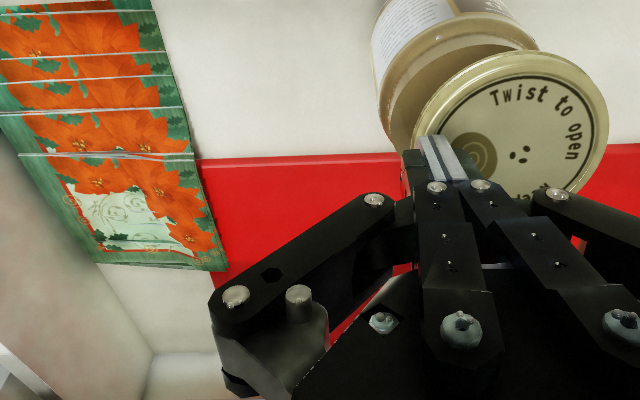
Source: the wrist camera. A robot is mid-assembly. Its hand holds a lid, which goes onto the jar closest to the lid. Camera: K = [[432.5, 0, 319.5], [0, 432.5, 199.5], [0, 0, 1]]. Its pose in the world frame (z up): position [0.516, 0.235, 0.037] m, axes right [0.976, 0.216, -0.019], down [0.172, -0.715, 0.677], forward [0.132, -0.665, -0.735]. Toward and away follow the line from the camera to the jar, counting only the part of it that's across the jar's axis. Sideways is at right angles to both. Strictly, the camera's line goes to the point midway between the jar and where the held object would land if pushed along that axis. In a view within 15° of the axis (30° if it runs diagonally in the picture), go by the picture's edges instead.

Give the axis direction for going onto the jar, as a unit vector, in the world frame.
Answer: [0.00, 0.00, -1.00]
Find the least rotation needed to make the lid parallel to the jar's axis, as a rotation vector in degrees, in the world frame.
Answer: [9, 2, 0]
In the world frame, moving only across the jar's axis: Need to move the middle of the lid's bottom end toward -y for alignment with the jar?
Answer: yes
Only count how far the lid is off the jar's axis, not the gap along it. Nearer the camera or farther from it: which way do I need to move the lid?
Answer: Nearer the camera.
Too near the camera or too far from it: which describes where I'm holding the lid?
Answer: Too far from it.
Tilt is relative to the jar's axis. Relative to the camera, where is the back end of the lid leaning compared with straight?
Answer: Toward the camera
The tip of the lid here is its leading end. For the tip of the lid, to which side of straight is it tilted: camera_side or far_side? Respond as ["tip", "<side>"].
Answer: ["tip", "far_side"]
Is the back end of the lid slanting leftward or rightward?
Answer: It slants rightward.
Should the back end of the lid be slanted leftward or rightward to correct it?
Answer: It should be slanted leftward.
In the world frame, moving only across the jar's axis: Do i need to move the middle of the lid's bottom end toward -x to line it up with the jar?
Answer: yes
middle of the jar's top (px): (469, 120)
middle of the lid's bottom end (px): (502, 143)
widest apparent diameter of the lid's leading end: 201 px
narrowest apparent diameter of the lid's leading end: 156 px
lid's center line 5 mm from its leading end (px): (507, 149)
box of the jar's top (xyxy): [390, 44, 552, 180]
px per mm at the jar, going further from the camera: 1.9
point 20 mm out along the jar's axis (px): (481, 148)
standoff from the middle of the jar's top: 15 mm
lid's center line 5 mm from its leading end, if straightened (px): (506, 151)
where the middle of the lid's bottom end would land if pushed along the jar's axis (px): (492, 122)
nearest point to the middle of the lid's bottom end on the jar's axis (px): (478, 141)
